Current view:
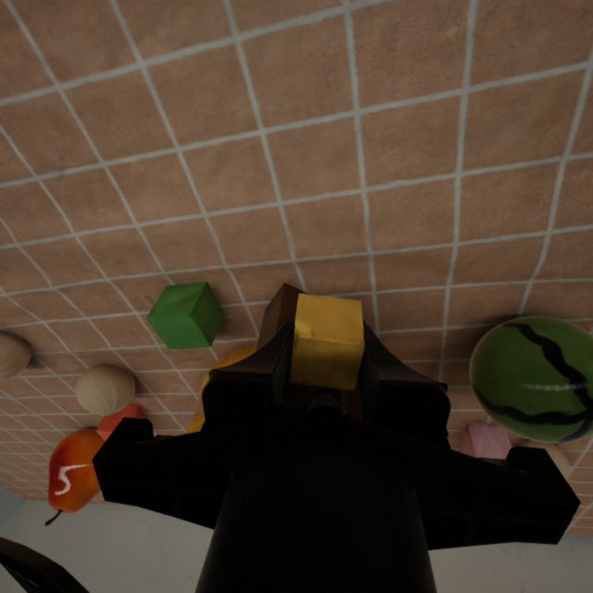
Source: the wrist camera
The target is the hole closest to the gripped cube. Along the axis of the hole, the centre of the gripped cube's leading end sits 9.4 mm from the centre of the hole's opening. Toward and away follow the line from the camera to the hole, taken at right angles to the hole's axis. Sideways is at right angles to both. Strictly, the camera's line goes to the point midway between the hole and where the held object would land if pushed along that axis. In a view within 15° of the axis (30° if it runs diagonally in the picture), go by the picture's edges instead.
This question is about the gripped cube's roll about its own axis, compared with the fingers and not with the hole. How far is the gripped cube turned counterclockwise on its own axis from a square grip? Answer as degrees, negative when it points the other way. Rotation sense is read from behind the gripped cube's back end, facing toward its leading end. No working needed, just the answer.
0

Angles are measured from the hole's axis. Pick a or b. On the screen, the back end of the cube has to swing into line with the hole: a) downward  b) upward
a

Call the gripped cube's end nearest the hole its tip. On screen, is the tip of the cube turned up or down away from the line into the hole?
down

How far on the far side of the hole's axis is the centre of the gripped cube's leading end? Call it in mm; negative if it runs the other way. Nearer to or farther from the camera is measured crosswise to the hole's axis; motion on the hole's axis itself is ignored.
-0.3

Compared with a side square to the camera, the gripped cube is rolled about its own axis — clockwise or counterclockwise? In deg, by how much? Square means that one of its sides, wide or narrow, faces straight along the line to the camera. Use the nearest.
6° counterclockwise

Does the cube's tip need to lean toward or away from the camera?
It needs to lean toward the camera.

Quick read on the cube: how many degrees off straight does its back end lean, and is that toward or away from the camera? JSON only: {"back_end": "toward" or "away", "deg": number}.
{"back_end": "toward", "deg": 10}
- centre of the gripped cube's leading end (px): [322, 362]
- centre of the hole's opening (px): [314, 370]
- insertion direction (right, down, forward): [-0.48, 0.61, 0.63]
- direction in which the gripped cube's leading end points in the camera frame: [-0.07, 0.79, 0.61]
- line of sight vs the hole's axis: 44°
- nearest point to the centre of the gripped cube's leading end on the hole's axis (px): [323, 362]
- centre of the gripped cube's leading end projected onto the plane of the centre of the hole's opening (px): [314, 370]
